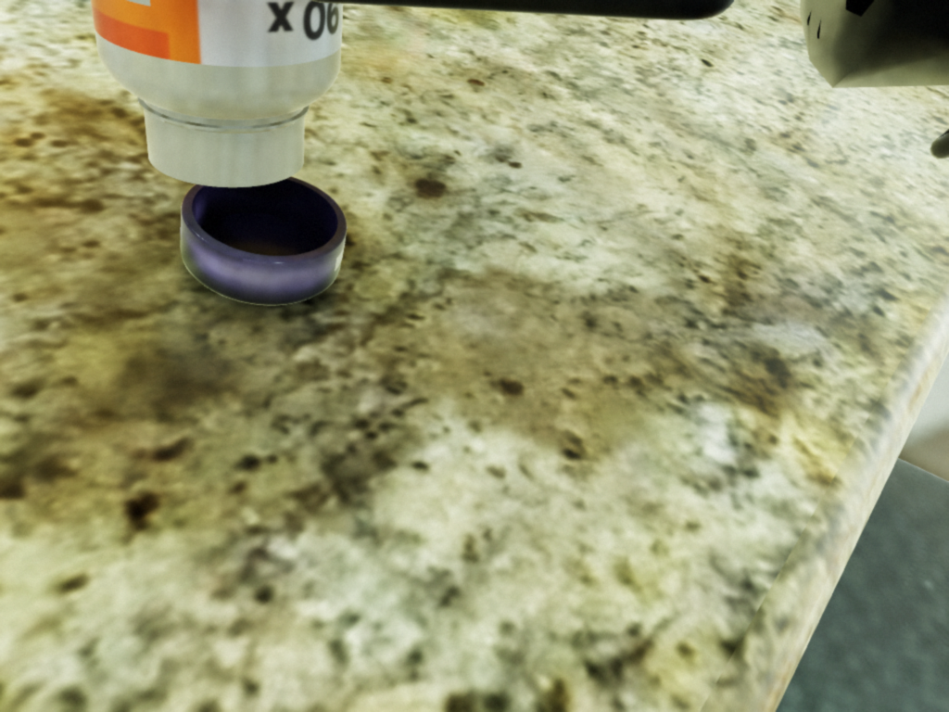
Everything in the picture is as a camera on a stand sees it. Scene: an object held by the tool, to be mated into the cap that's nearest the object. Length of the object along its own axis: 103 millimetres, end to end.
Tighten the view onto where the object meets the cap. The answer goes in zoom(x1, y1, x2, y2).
zoom(20, 0, 440, 420)
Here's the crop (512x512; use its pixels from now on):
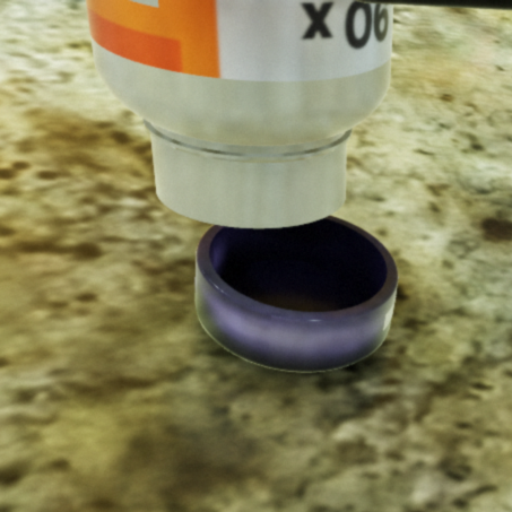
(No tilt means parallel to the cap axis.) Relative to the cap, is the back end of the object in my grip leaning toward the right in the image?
No
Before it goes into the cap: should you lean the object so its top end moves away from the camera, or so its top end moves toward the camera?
toward
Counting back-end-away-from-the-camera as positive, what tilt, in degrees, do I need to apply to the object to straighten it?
-8 degrees
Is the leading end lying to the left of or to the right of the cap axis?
left
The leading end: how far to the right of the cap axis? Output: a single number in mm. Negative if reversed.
-9.9
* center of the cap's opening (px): (300, 259)
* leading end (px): (253, 190)
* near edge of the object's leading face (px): (246, 228)
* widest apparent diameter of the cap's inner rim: 179 px
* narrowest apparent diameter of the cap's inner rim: 96 px
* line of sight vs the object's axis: 68 degrees
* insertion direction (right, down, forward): [-0.25, 0.72, 0.64]
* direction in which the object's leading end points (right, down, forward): [-0.13, 0.81, 0.57]
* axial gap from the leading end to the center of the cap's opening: 13.9 mm
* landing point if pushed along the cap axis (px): (249, 252)
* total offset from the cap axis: 9.9 mm
